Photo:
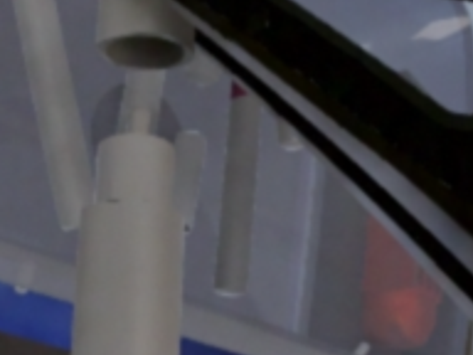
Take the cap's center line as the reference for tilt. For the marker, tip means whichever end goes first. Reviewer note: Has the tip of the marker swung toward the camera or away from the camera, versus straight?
The tip has swung 4° away from the camera.
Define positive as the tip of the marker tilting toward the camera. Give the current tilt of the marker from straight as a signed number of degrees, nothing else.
-4
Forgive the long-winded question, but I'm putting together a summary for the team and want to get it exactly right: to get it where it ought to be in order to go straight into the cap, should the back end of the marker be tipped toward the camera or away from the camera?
Away
